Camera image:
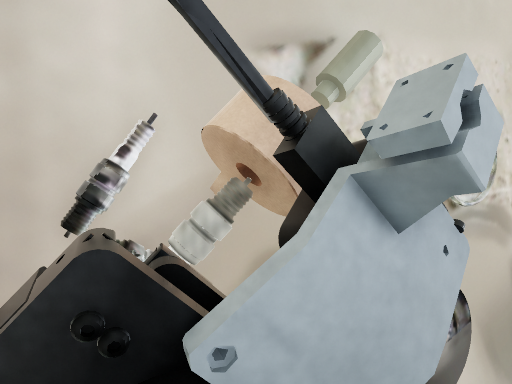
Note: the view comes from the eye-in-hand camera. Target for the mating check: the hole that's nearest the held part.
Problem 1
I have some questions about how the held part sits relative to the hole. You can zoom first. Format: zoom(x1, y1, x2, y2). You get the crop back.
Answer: zoom(150, 150, 290, 290)
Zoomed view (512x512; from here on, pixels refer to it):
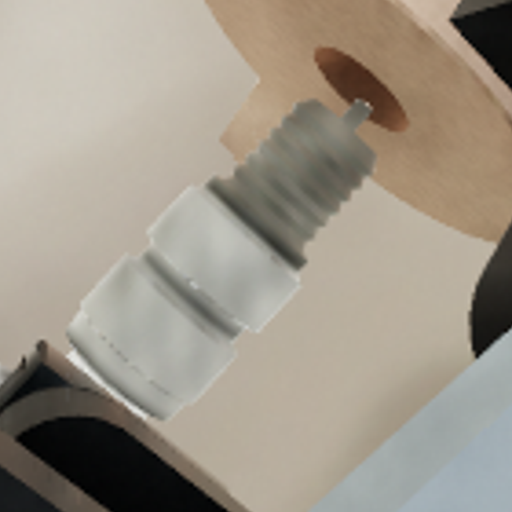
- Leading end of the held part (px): (368, 102)
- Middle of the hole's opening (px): (360, 90)
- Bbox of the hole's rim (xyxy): [313, 46, 408, 132]
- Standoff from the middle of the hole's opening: 1 mm
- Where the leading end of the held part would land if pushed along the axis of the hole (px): (374, 95)
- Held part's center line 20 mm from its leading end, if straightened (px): (262, 221)
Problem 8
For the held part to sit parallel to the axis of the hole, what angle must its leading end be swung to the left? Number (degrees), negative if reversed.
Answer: +1
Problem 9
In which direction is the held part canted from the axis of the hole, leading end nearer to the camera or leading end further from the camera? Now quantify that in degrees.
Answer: 13° nearer
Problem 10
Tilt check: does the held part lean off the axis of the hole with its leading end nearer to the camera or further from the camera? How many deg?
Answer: 13° nearer
